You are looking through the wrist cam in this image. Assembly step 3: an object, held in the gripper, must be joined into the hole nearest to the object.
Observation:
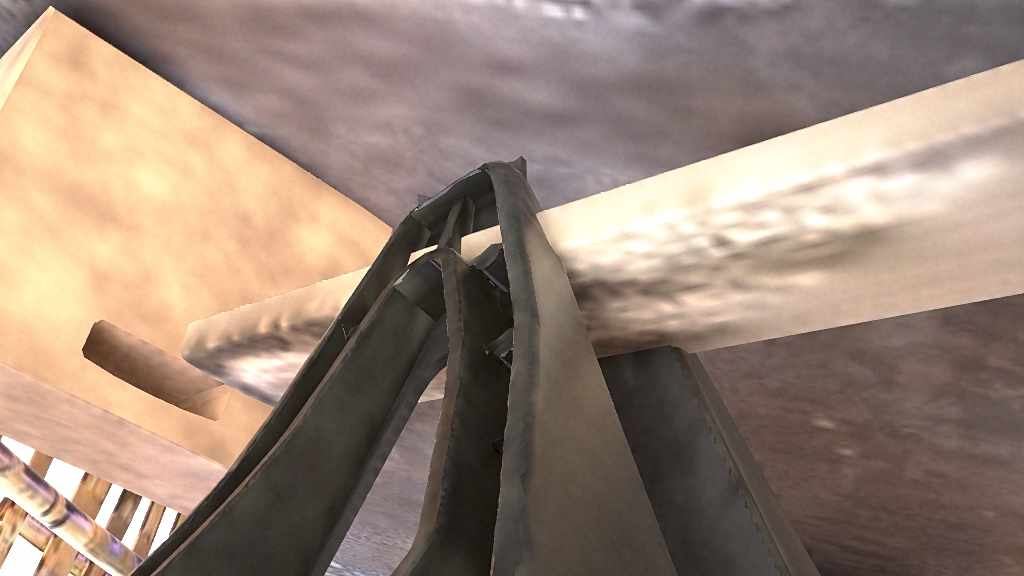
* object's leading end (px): (254, 374)
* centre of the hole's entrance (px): (158, 373)
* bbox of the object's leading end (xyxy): [181, 322, 323, 419]
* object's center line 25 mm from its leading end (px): (374, 345)
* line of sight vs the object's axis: 34 degrees
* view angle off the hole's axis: 27 degrees
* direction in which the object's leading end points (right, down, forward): [-0.70, 0.18, 0.69]
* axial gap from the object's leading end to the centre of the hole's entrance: 26 mm
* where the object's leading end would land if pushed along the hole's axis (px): (164, 406)
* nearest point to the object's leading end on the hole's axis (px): (247, 337)

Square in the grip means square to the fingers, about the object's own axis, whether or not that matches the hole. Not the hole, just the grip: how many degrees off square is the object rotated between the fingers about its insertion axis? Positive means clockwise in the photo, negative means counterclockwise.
-8°

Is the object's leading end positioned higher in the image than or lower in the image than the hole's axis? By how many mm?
5 mm lower

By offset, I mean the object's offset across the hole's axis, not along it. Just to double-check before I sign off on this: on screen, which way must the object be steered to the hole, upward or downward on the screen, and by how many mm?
Upward, 5 mm

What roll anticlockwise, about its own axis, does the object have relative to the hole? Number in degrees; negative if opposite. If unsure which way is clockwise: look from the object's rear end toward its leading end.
3

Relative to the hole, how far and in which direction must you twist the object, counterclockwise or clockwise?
Twist it 3° clockwise.

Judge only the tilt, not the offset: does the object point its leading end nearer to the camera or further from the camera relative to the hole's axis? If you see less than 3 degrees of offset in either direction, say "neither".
neither

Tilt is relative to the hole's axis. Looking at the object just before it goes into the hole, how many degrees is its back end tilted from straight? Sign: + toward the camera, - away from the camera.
-2°

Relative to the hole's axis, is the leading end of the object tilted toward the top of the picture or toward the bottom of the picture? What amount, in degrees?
4 degrees up
